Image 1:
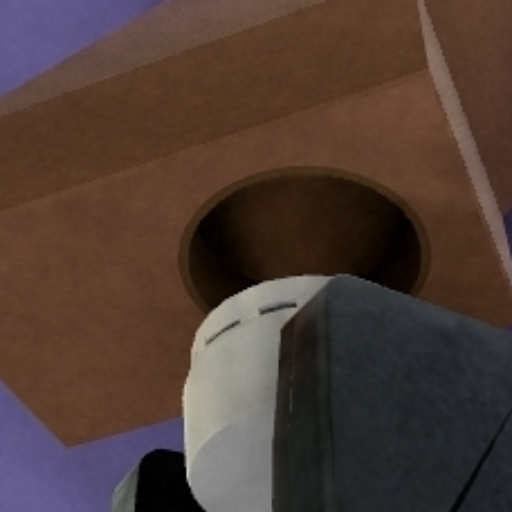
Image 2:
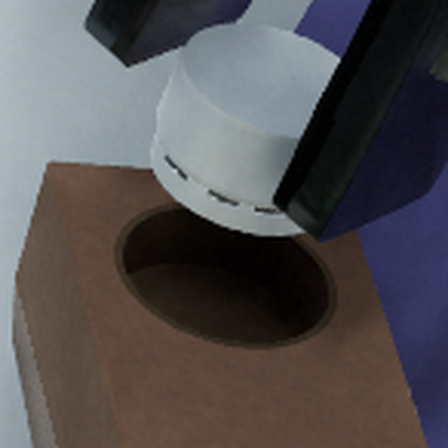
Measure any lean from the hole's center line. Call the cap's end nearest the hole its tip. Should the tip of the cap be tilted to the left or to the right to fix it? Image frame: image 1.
The tip should be tilted to the right.
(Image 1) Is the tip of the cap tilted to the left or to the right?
The tip is tilted to the left.
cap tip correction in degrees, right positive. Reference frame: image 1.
2
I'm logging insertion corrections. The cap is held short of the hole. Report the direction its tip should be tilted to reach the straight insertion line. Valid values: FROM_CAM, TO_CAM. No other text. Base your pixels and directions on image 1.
FROM_CAM
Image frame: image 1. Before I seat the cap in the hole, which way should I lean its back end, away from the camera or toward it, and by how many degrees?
Toward the camera, by 2 degrees.
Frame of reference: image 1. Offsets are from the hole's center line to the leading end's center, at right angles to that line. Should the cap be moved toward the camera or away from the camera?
away from the camera
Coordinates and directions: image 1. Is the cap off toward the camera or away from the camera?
toward the camera
